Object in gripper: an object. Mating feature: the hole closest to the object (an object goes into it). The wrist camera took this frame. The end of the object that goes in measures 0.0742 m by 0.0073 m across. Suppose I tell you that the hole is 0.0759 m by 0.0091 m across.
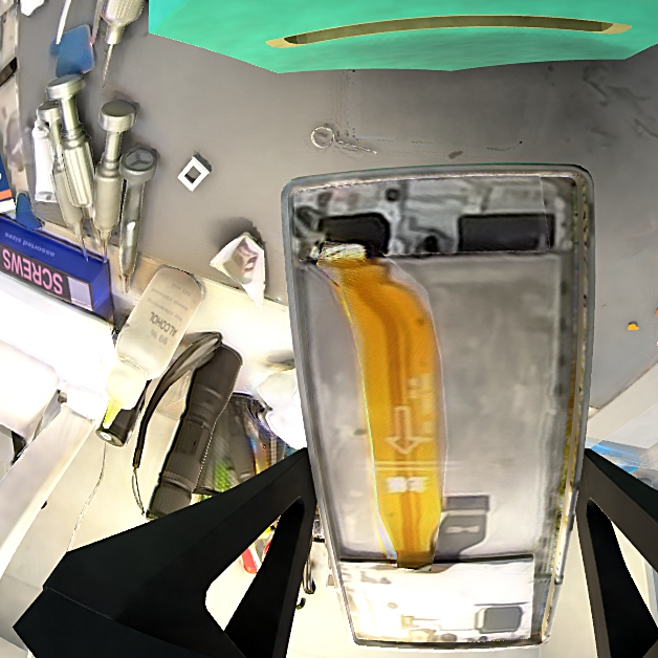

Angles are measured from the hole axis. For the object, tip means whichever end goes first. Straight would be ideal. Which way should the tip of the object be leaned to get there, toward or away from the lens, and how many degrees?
Toward the lens, 10°
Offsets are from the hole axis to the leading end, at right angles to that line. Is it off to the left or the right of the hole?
left
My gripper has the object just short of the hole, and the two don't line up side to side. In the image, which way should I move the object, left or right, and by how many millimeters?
Right, 5 mm
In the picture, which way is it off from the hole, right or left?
left
